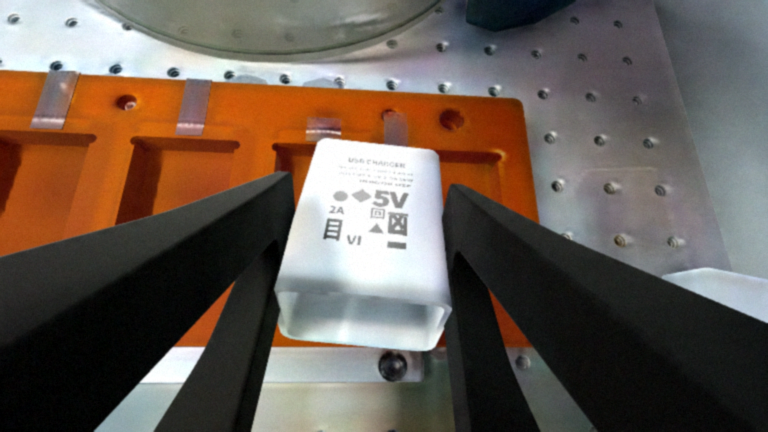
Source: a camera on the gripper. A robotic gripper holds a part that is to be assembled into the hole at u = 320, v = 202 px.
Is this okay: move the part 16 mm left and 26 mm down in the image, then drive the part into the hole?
Not yet. That move goes the wrong way. Tilt the part's top 22.9° down in the image, pivoting on its lower end. Roll it 5.2° counterclockwise, as seen from its top. Move the part 16 mm left and 26 mm up in the image. Then slide it straight in.

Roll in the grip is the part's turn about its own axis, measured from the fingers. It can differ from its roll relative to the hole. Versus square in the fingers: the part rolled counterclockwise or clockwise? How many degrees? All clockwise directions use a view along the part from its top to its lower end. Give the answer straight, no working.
Clockwise, 2.4°
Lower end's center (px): [366, 261]
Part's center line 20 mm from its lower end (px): [371, 212]
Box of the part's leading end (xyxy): [285, 194, 429, 352]
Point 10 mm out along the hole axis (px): [317, 192]
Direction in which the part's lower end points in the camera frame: [-0.09, 0.65, 0.75]
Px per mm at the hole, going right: 2.8
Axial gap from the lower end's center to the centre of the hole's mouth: 27 mm
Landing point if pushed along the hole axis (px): [363, 276]
